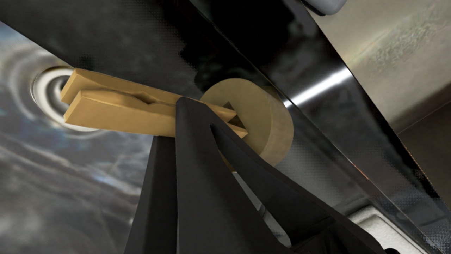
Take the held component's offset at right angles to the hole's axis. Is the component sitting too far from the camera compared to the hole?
No

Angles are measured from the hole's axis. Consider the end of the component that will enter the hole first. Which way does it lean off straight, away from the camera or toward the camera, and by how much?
Toward the camera, 1.6°

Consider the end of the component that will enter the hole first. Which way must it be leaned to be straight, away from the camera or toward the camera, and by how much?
Away from the camera, 1.6°

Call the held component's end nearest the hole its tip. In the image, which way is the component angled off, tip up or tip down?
Tip up

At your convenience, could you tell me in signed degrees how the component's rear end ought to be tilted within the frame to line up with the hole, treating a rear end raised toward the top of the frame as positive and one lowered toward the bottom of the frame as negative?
+2.1°
